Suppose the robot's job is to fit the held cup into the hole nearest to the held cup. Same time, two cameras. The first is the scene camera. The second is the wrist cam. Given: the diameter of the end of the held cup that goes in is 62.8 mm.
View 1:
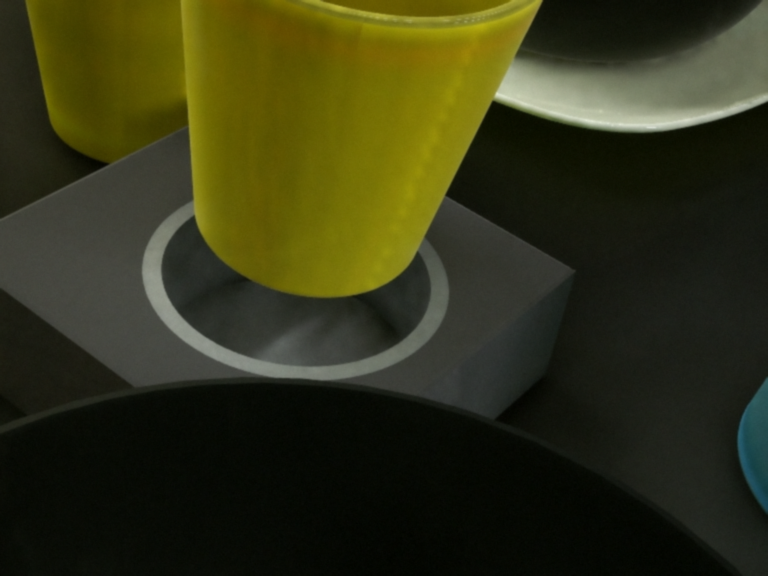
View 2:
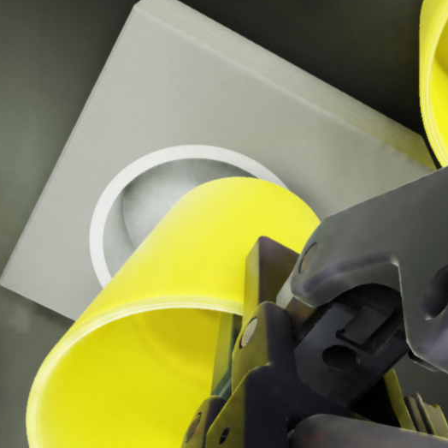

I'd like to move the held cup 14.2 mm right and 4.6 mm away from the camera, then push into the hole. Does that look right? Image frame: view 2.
Not yet. That move goes the wrong way. Tilt the held cup's rear end 4° toward the camera, pivoting on its leading end. Shift the held cup 14.2 mm left and 4.6 mm away from the camera. Then push it straight in.
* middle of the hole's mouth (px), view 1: (297, 272)
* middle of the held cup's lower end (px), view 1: (307, 222)
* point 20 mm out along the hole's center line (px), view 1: (306, 205)
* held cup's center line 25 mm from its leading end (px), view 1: (323, 140)
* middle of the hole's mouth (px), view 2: (199, 249)
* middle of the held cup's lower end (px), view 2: (244, 252)
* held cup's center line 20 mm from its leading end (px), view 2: (236, 287)
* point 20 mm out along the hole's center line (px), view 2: (190, 280)
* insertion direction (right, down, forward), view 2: [0.02, -0.32, 0.95]
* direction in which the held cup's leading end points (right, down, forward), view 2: [0.07, -0.38, 0.92]
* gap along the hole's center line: 3.9 mm
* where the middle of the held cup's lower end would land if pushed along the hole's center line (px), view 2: (245, 246)
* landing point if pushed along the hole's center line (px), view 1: (305, 234)

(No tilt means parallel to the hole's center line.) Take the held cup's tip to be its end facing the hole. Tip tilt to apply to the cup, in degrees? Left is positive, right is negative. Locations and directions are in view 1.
-3°
